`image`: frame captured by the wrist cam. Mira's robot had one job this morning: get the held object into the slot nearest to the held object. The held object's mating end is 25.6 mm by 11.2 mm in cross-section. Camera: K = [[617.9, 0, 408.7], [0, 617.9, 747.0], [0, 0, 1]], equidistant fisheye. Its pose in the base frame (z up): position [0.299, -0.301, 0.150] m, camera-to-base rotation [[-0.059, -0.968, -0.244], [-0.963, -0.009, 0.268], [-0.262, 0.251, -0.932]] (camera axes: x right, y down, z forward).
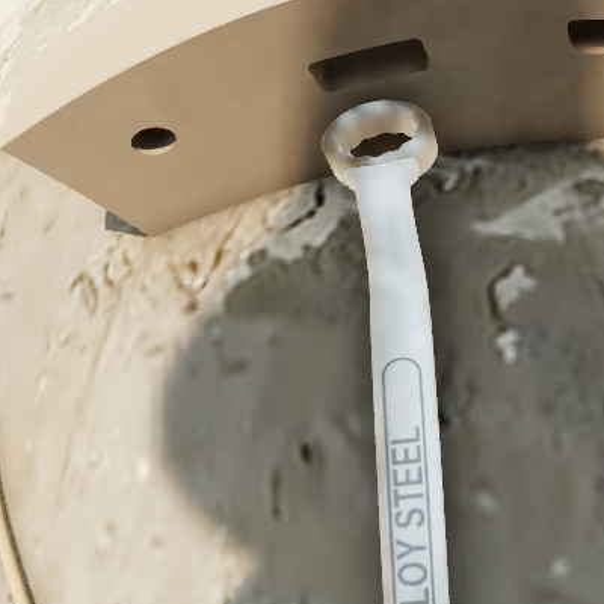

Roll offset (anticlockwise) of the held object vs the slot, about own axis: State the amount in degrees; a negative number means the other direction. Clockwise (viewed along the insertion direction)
-5

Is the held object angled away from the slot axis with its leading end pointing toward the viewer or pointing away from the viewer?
Away

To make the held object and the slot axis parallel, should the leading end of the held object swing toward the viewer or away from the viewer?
Toward

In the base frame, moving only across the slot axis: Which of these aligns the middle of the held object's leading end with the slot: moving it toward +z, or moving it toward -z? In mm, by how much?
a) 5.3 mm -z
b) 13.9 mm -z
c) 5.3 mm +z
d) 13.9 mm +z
d

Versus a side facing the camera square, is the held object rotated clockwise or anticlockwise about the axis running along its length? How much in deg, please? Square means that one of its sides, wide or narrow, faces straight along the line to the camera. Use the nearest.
11° anticlockwise

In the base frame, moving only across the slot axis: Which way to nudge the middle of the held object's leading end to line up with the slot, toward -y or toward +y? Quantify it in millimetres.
2.5 mm -y

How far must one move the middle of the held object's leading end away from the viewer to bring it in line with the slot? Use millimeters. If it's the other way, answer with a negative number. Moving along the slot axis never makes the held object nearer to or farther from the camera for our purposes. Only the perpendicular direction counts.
-14.0

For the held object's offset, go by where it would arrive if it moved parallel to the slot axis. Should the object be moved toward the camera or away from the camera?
toward the camera

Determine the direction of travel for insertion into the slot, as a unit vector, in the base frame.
[1.00, 0.00, 0.00]

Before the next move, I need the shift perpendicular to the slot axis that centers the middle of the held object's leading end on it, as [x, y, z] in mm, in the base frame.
[0.0, -2.5, 13.9]

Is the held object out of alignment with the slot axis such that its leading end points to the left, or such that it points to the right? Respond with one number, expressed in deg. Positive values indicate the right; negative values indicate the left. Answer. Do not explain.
1

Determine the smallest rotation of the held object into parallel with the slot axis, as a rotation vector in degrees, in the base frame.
[0, -4, -1]

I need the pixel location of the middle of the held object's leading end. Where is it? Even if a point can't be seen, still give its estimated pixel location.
[378, 113]

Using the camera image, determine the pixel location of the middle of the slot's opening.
[369, 65]

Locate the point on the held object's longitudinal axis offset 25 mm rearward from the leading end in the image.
[381, 176]

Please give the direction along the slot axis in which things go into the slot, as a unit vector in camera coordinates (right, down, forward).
[-0.06, -0.97, -0.24]

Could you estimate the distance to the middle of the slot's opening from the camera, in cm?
17.2 cm

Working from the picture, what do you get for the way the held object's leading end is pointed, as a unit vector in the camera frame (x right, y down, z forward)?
[-0.05, -0.98, -0.17]

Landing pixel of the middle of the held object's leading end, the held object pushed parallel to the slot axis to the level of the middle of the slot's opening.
[377, 101]

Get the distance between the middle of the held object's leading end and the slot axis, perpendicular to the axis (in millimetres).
14.1
